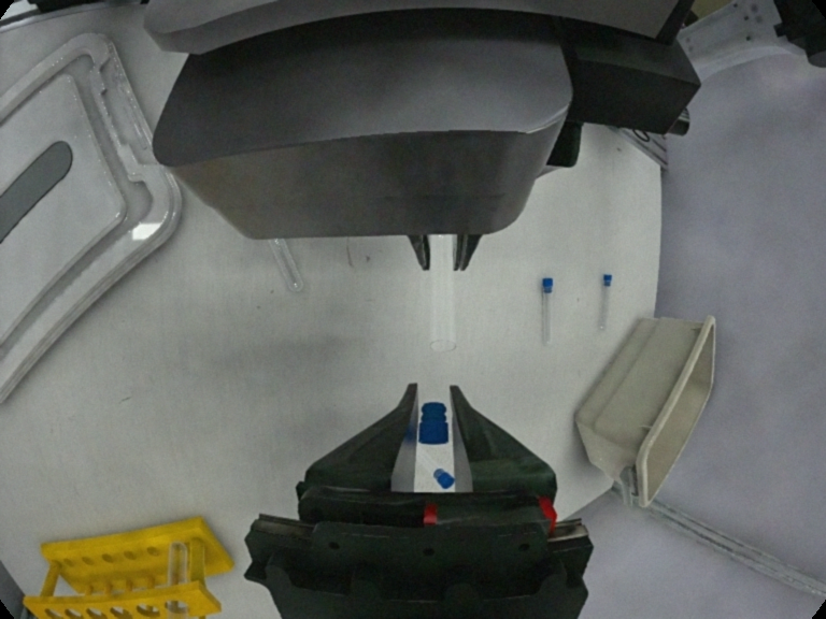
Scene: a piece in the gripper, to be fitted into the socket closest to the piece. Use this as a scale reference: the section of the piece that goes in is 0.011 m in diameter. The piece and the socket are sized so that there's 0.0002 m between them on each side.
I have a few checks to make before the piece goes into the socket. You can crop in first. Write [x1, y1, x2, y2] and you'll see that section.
[370, 300, 510, 440]
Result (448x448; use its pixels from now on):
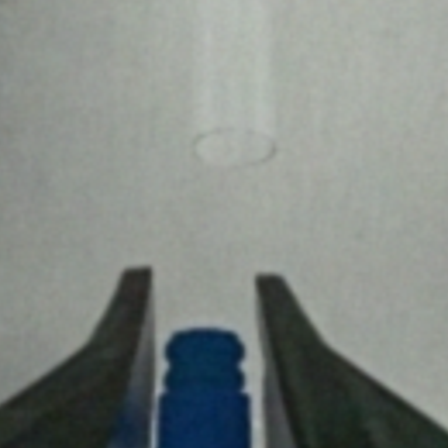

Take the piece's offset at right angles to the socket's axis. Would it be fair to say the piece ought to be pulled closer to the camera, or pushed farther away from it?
pulled

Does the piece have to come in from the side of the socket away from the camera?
Yes

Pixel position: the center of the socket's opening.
(234, 149)

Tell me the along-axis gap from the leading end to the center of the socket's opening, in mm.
26.4 mm

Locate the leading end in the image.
(204, 336)

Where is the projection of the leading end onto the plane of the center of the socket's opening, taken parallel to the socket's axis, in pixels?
(206, 162)

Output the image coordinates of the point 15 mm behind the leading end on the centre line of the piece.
(203, 444)

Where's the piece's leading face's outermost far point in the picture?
(205, 346)

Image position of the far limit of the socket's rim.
(233, 166)

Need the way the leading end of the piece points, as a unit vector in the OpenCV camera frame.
[0.03, -0.86, 0.51]

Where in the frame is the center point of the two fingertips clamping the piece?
(202, 367)

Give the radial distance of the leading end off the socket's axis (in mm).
5.9 mm
